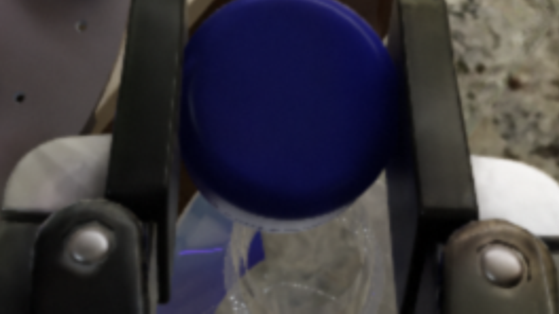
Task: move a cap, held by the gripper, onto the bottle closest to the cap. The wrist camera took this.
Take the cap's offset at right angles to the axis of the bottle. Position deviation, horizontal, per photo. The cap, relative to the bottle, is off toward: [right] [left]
Left
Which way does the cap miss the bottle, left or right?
left
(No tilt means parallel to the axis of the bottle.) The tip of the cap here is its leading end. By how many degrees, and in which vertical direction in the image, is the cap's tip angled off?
9° up
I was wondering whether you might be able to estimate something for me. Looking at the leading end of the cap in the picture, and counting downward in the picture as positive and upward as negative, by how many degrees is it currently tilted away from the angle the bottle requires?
-9°
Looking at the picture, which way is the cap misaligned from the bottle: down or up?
Up
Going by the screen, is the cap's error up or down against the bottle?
The error is up on the screen.
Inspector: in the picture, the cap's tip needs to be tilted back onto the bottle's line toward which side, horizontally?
Right
